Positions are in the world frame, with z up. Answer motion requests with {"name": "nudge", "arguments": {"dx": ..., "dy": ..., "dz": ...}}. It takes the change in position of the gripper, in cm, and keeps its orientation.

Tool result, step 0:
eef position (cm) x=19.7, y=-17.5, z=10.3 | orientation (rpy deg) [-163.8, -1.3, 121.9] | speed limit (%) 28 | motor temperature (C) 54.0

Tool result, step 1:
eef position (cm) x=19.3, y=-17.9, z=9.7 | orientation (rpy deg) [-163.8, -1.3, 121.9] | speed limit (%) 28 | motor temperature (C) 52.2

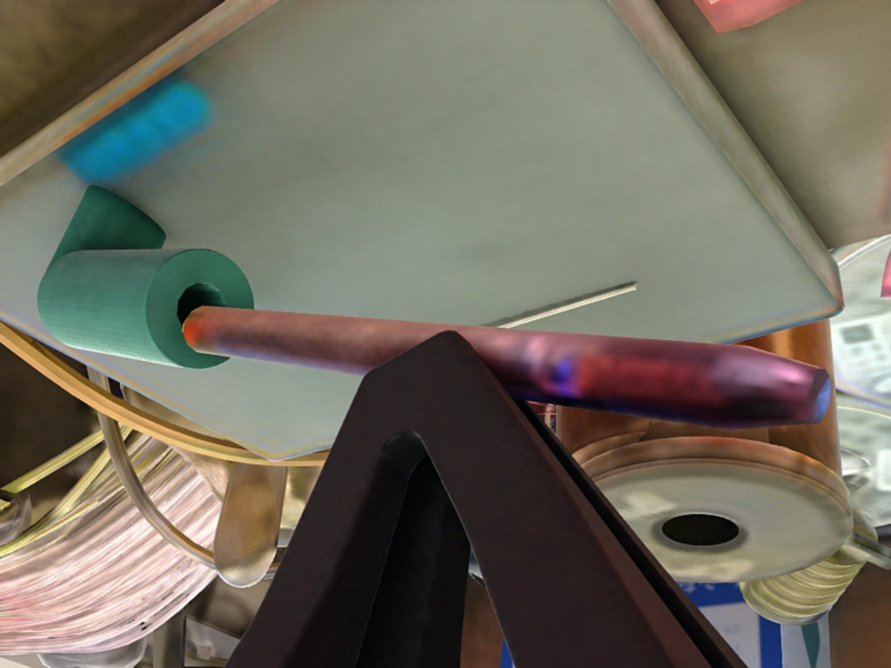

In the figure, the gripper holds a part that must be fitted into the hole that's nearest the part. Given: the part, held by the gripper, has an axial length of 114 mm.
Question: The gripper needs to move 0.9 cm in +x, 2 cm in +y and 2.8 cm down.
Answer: {"name": "nudge", "arguments": {"dx": 0.9, "dy": 2.0, "dz": -2.8}}
